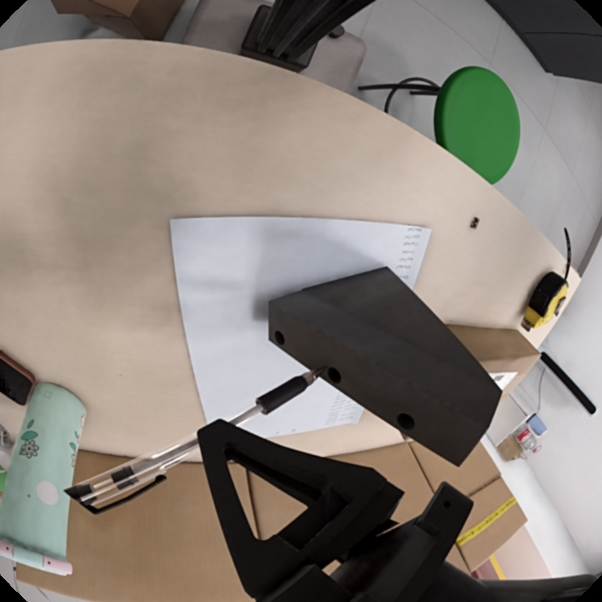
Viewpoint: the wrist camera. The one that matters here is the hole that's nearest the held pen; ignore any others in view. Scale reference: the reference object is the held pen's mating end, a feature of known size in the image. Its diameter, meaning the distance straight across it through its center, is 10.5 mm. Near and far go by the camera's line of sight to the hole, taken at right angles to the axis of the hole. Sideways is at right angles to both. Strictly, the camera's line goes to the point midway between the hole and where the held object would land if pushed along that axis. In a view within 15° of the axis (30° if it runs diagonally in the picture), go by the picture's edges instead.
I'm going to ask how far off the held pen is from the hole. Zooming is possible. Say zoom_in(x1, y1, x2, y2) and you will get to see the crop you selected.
zoom_in(260, 300, 360, 400)
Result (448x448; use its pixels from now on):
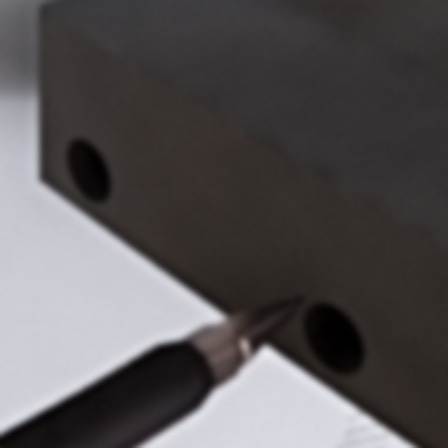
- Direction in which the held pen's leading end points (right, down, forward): [0.72, -0.28, 0.64]
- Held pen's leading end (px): (302,298)

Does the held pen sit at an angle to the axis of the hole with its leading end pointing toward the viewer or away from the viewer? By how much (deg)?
0°
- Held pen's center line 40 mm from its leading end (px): (89,432)

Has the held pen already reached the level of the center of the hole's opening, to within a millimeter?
Yes
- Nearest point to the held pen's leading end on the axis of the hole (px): (331,340)
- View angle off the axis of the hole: 52°
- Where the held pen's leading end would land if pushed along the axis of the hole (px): (304,297)
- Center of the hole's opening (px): (333,339)

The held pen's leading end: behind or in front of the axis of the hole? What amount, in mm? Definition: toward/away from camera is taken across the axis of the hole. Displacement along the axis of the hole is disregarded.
0 mm

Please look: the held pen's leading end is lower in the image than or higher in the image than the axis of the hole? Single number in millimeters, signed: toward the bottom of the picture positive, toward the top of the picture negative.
-7

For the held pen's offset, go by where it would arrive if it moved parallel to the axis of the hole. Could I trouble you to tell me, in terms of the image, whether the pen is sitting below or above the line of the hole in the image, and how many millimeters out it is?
Above, 7 mm
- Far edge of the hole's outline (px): (311,352)
